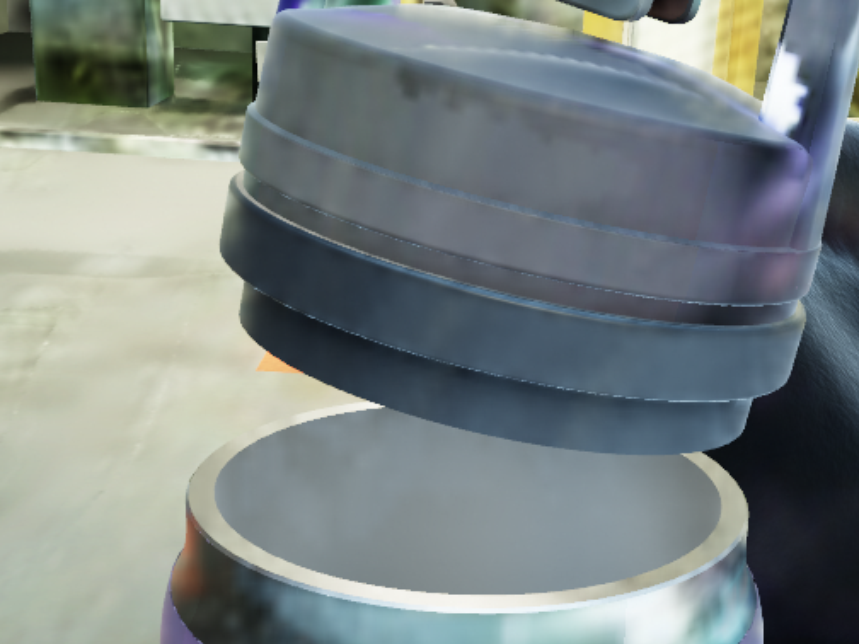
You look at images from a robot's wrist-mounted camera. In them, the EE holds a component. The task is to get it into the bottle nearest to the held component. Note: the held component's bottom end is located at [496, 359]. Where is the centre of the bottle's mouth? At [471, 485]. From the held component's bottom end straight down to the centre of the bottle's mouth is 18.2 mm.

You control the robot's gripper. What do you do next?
Swing the component's top 10.1 deg to the left and 2.2 deg toward the viewer, pivoting on its bottom. Shift the component 2.9 mm to the left and 1.0 mm toward the viewer. Then push it straight in.
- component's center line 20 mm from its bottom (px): [529, 215]
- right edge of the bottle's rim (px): [721, 494]
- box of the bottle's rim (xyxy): [213, 403, 721, 596]
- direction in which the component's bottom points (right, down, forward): [-0.23, 0.92, 0.32]
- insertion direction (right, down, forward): [-0.05, 0.93, 0.37]
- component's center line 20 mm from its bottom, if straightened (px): [502, 212]
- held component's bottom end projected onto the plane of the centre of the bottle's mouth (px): [491, 483]
